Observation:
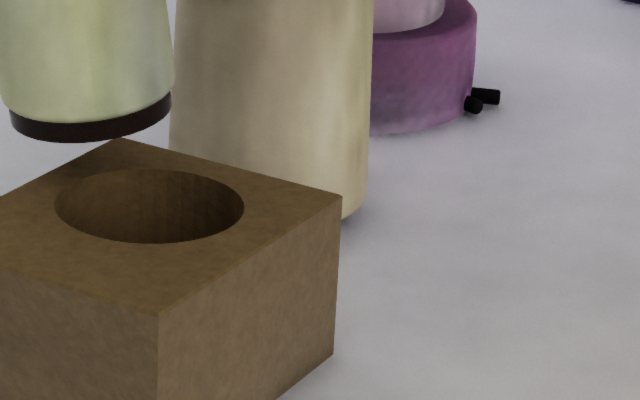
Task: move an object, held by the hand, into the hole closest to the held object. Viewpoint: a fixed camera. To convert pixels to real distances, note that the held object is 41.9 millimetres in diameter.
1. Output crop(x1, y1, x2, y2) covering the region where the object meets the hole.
crop(0, 0, 360, 360)
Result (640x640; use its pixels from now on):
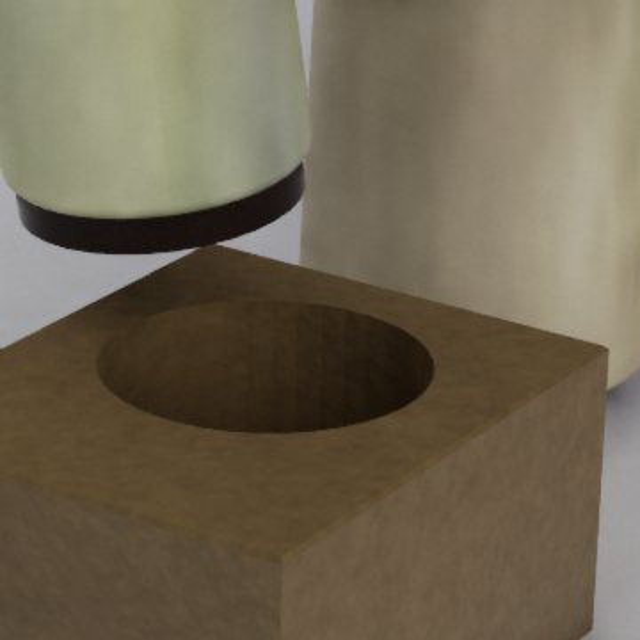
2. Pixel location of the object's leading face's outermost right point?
(305, 183)
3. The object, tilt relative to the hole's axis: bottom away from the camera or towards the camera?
away
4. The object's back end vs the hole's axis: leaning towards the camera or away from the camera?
towards
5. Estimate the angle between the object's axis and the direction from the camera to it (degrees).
68°
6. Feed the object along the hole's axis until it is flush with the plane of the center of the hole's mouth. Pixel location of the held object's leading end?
(162, 297)
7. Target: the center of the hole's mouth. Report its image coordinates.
(266, 363)
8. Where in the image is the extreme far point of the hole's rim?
(264, 300)
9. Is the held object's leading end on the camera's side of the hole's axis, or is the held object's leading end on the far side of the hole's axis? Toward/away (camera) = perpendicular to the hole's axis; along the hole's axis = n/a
far side
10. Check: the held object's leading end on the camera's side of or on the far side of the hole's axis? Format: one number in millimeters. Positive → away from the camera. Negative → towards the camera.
22.6
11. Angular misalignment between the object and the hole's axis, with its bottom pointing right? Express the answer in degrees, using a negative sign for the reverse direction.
7
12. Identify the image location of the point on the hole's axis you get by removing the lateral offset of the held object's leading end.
(268, 259)
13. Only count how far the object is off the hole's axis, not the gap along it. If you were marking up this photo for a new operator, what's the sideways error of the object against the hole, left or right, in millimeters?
Left, 14.0 mm
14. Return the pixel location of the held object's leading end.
(162, 196)
